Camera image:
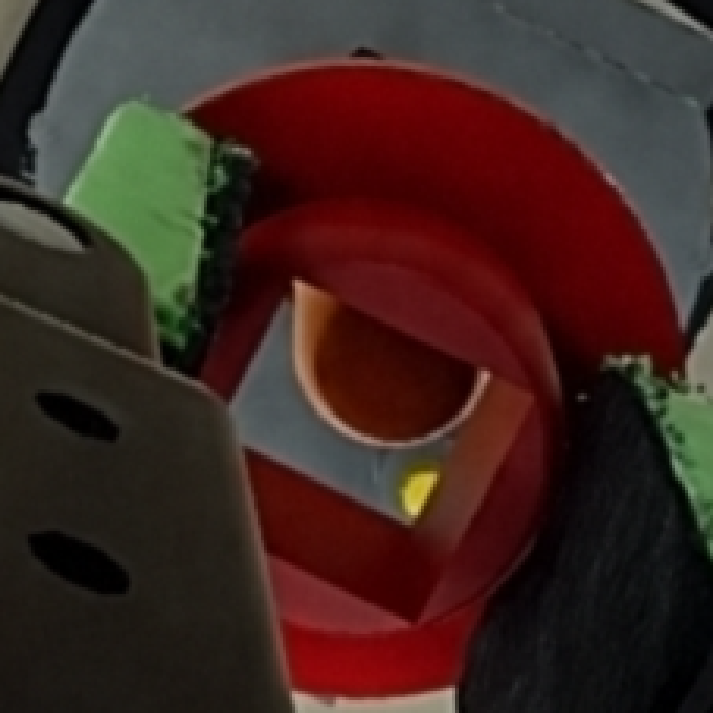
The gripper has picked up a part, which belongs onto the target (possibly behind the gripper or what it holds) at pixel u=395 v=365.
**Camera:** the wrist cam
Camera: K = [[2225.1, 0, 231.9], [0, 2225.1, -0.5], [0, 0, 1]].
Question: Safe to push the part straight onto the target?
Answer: No. Move the part 2.5 mm right and 3.1 mm to the far side. Then guide it straight on.
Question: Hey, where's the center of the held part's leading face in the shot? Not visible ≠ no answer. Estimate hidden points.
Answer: [357, 370]
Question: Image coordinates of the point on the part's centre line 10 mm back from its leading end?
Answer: [356, 420]
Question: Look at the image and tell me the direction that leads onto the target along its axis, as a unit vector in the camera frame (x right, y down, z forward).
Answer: [0.03, -0.11, 0.99]
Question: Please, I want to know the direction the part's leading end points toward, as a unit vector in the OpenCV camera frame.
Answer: [0.06, -0.12, 0.99]
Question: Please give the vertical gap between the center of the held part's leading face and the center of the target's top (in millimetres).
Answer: 11.5
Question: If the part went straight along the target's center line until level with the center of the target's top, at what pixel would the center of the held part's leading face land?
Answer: [353, 324]
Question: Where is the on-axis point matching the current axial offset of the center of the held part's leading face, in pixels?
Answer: [402, 414]
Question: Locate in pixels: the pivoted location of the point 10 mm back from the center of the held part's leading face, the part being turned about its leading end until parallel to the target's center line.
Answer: [361, 417]
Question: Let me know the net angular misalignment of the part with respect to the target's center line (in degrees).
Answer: 2
